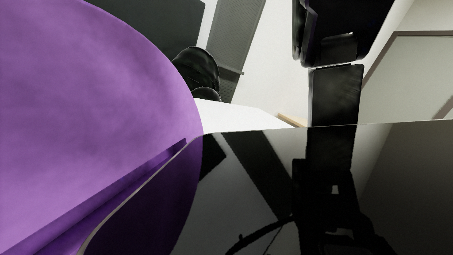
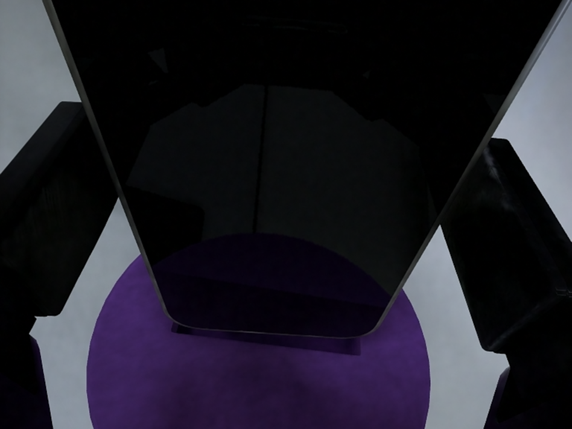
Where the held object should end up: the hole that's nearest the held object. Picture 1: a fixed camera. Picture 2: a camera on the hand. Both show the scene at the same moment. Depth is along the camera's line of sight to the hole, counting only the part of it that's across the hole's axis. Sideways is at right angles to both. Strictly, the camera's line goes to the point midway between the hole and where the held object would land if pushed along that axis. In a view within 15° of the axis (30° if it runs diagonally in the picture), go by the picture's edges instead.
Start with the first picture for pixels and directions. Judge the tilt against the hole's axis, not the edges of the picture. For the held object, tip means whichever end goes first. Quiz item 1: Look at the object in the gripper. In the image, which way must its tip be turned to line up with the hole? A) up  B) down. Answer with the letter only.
A

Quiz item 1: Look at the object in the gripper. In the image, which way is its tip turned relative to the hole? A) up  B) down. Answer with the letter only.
B

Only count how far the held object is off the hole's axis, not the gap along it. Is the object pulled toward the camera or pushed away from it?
pulled

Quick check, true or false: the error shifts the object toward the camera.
True

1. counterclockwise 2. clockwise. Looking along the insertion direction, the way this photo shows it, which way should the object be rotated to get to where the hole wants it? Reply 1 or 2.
2

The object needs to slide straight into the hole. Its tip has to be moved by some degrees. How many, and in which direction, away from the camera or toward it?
3.4 degrees, away from the camera.

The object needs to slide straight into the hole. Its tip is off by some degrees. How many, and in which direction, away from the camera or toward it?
3.4 degrees, toward the camera.

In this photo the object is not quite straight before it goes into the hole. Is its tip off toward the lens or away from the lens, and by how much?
Toward the lens, 3.4°

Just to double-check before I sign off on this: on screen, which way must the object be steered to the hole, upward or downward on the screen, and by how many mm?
Downward, 2.5 mm
